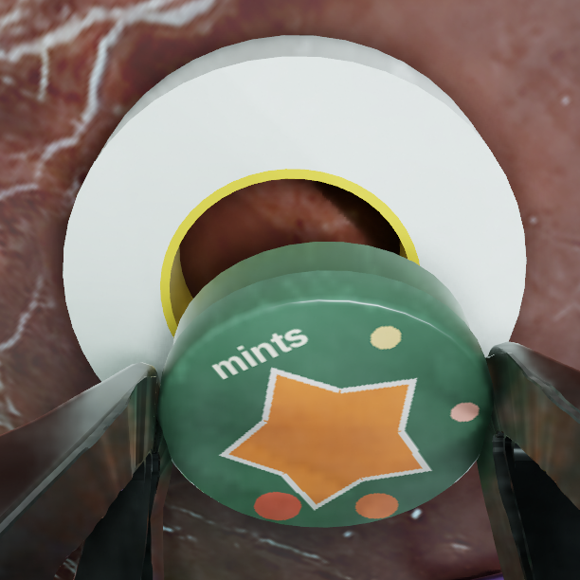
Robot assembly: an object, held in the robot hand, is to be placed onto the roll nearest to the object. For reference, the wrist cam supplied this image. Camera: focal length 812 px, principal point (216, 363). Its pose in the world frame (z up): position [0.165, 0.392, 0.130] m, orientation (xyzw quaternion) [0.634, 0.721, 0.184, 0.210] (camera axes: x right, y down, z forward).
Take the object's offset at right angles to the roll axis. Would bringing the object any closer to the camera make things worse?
No

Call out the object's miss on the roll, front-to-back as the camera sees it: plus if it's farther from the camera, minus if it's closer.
+8.7 mm

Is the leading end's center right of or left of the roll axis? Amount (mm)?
right, 4.2 mm

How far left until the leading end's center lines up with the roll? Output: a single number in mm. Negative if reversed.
+4.2

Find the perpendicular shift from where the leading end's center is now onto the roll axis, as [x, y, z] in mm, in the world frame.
[-7.6, -5.9, 0.0]

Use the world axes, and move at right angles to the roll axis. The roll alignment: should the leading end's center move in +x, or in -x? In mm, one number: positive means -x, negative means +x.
+7.6

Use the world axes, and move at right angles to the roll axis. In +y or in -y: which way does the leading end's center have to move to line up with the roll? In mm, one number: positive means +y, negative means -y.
-5.9

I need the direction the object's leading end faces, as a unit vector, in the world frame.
[-0.18, -0.03, -0.98]

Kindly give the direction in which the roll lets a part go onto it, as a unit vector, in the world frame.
[0.00, 0.00, -1.00]

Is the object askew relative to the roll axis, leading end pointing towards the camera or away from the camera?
towards

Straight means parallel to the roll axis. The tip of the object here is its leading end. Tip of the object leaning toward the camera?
Yes

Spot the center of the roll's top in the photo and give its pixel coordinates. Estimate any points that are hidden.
(289, 295)

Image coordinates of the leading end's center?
(319, 360)

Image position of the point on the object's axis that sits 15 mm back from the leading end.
(323, 431)

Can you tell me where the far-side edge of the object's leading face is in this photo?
(322, 456)

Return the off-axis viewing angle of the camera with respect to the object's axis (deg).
43°

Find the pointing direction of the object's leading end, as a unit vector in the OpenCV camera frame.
[0.06, -0.68, 0.73]

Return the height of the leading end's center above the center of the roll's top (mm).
5.9 mm

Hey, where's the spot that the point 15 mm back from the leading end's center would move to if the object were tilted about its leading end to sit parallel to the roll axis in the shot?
(323, 416)
